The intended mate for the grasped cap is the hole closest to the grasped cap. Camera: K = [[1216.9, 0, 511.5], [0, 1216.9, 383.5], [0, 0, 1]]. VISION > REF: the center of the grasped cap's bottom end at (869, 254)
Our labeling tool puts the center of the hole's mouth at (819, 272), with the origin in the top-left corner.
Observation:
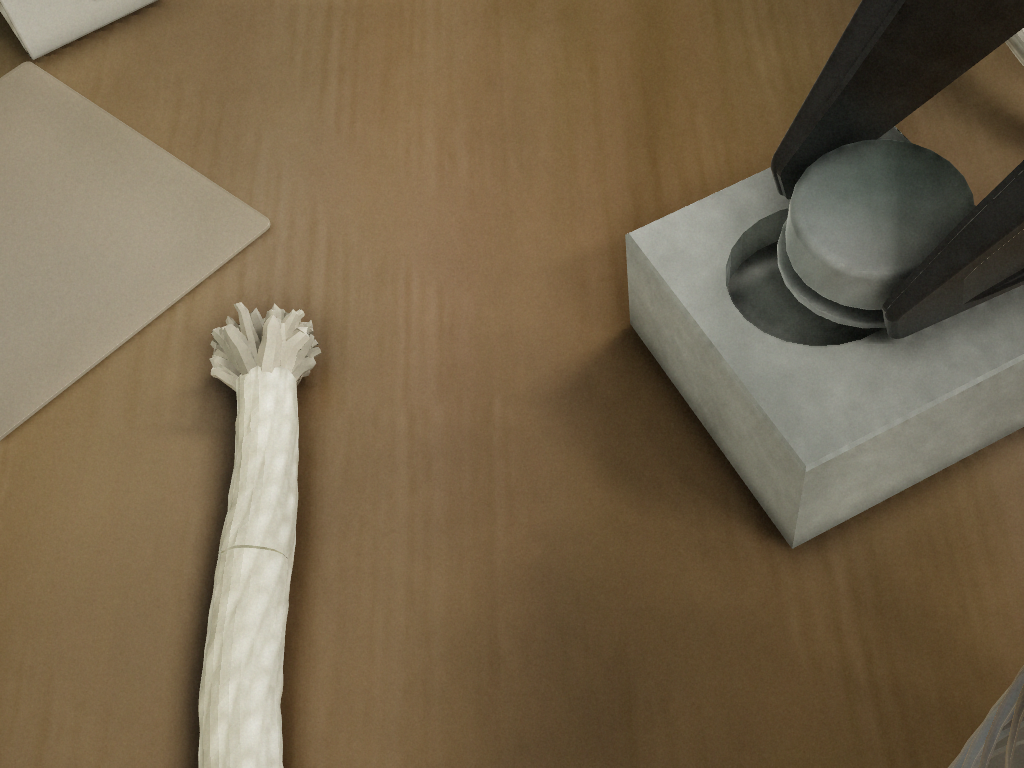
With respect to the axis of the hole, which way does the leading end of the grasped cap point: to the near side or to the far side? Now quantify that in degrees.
Far side, 3 degrees

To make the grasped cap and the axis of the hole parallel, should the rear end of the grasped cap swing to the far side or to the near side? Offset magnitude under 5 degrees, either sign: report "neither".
neither

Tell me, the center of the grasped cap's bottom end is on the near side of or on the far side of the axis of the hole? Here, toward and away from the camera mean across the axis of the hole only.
Far side

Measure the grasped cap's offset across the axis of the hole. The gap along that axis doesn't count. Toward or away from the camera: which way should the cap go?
Toward the camera

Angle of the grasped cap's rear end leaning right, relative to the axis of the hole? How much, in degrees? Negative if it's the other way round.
1

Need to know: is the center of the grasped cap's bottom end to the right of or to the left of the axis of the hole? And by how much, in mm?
Right, 8 mm
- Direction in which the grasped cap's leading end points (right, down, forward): [0.10, 0.50, 0.86]
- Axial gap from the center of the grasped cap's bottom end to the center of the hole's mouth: 2 mm
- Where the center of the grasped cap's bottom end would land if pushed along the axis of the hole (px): (867, 263)
